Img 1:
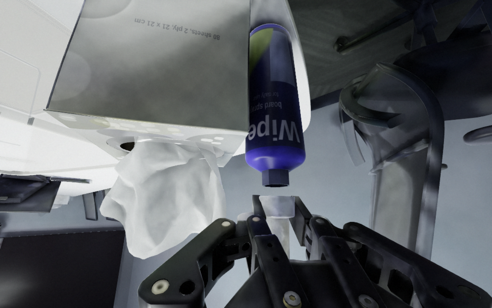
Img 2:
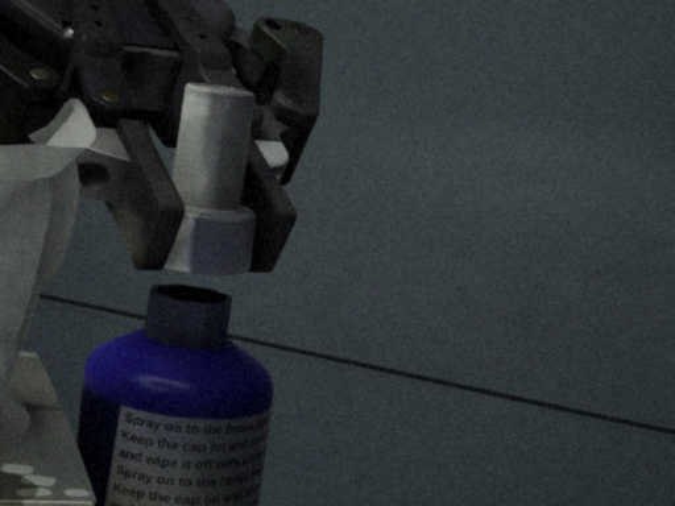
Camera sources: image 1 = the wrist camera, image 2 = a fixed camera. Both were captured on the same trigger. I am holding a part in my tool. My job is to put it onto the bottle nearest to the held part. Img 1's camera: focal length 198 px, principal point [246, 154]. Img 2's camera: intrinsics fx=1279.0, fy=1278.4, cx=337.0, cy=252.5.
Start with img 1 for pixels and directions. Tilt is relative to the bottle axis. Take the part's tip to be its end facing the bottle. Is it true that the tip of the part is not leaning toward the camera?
No
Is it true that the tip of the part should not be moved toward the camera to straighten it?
Yes
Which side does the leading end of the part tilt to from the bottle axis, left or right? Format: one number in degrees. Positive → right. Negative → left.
+1
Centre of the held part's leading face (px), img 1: [276, 196]
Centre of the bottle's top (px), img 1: [276, 185]
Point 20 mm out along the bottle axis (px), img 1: [276, 211]
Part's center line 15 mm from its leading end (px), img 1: [276, 216]
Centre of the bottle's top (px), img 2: [191, 294]
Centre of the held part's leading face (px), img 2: [196, 261]
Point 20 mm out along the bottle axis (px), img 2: [202, 220]
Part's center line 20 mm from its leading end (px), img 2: [206, 187]
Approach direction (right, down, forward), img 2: [-0.16, 0.97, 0.16]
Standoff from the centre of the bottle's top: 8.8 mm
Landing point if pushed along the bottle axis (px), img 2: [191, 293]
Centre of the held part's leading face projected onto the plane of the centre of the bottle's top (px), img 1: [276, 185]
